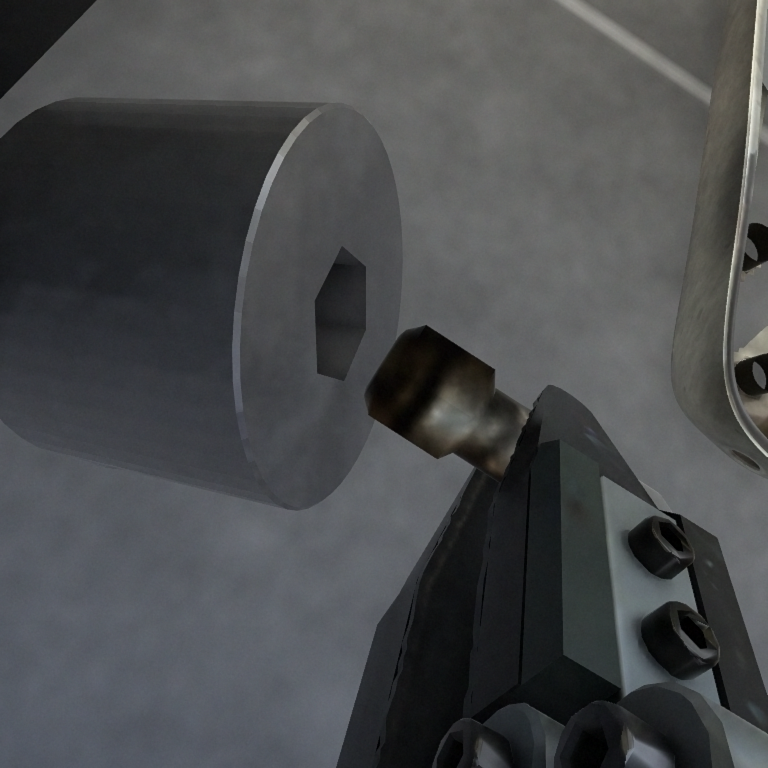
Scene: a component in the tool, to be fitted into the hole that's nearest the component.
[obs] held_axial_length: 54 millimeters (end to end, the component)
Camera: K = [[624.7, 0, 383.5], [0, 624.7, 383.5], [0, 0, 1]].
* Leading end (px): [382, 361]
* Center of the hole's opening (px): [343, 316]
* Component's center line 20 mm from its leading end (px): [492, 432]
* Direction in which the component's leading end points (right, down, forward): [-0.84, -0.54, -0.03]
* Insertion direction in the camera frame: [-0.94, -0.15, 0.30]
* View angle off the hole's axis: 68°
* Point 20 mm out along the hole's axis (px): [469, 333]
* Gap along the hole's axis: 7.5 mm
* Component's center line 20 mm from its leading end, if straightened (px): [514, 381]
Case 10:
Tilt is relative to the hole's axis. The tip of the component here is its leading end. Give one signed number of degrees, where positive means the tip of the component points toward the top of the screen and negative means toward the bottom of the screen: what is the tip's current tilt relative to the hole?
25
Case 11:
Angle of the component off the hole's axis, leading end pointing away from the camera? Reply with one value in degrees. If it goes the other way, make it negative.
-17
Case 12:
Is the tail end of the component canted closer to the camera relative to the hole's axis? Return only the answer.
No
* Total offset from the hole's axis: 5.9 mm
